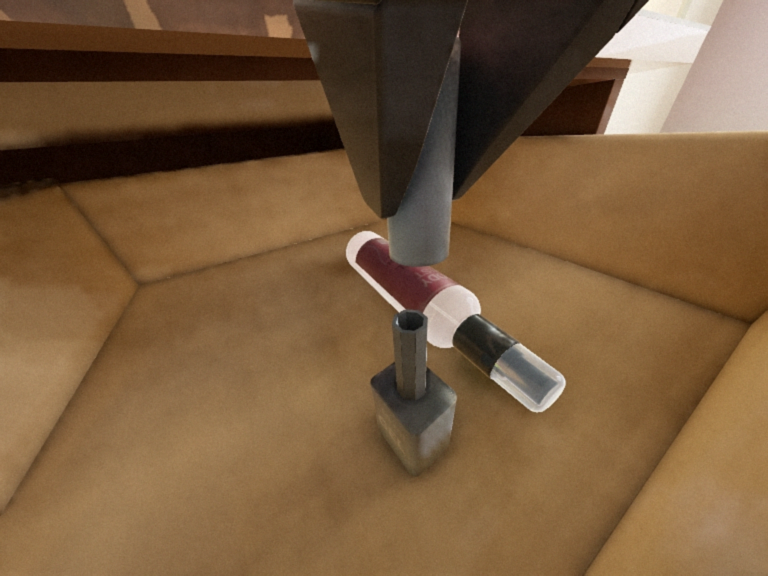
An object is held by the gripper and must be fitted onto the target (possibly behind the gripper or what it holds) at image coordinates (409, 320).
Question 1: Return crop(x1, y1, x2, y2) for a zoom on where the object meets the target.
crop(290, 140, 550, 400)
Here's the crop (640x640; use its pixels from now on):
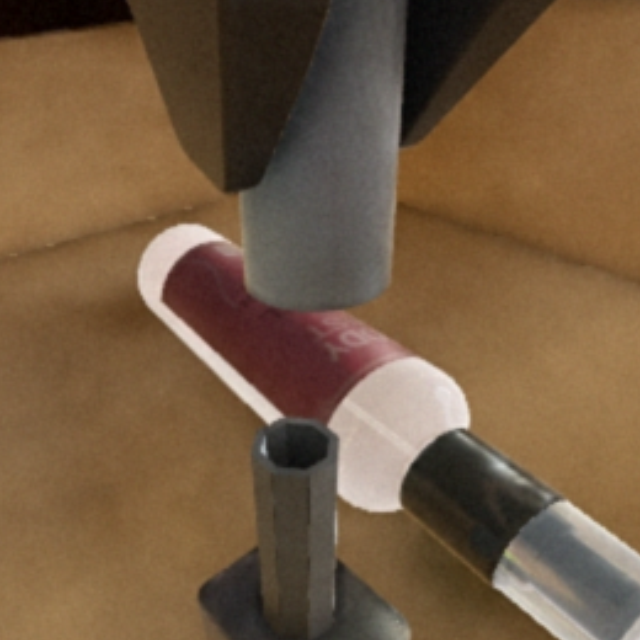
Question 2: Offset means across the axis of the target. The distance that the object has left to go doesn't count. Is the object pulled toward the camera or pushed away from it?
pushed
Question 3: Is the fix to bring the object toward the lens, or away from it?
Toward the lens, 1.5 mm.
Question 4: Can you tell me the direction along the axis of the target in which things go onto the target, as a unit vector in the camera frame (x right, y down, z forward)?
[0.08, 0.82, 0.56]
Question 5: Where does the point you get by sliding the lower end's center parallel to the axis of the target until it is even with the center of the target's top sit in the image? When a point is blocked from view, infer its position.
(316, 438)
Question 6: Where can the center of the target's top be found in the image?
(295, 445)
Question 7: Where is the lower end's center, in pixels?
(316, 277)
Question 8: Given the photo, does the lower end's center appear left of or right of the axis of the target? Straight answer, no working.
right
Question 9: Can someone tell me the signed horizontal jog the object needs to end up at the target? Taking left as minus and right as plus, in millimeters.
-2.9 mm
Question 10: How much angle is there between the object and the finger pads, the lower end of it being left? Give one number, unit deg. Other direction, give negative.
0
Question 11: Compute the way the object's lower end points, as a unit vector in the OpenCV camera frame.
[0.09, 0.83, 0.55]
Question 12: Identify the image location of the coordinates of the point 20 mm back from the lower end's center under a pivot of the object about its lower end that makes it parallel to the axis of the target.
(317, 95)
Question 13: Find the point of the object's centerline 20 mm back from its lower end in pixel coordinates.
(315, 94)
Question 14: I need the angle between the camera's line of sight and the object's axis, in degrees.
65 degrees
